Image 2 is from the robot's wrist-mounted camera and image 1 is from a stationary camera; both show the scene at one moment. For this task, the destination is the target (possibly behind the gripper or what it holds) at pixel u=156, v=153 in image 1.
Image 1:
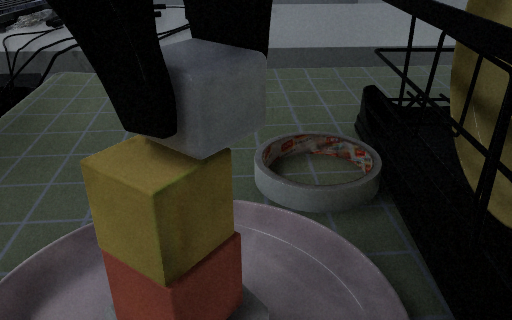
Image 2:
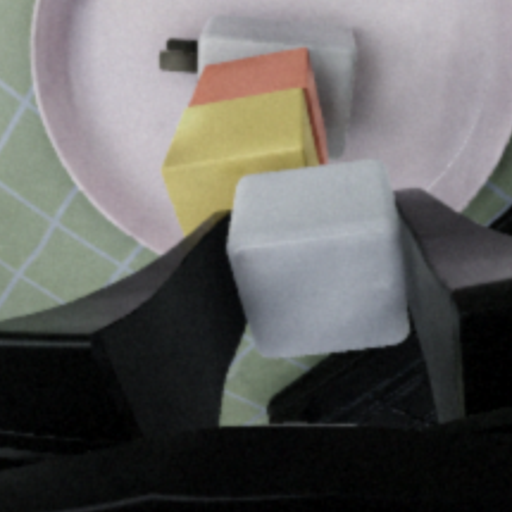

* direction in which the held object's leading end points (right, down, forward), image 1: [0.00, 0.88, 0.48]
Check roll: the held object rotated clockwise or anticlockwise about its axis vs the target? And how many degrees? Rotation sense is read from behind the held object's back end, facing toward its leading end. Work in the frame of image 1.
clockwise, 3 degrees
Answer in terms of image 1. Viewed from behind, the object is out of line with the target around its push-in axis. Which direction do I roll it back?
Counterclockwise
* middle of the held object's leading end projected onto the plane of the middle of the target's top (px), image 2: (320, 218)
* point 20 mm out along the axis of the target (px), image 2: (239, 274)
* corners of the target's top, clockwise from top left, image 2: (157, 169), (303, 145), (330, 263), (199, 281)
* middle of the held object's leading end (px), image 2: (320, 223)
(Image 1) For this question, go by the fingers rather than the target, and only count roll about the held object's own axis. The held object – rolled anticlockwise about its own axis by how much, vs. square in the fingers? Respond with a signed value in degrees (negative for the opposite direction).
-1
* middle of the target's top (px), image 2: (246, 219)
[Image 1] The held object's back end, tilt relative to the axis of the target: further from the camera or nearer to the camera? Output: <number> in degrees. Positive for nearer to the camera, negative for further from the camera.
1
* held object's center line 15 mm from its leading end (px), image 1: (196, 89)
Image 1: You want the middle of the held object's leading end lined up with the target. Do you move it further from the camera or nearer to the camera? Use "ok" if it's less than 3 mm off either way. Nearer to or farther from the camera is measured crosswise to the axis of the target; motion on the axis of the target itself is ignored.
nearer
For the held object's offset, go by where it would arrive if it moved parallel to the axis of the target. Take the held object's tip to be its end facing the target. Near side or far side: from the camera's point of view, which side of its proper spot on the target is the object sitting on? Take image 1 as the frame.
Far side
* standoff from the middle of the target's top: 2.1 mm
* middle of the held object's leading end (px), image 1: (199, 131)
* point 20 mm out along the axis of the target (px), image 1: (149, 93)
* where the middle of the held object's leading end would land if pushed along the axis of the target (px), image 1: (200, 137)
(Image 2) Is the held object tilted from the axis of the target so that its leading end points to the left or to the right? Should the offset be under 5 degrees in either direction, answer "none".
none
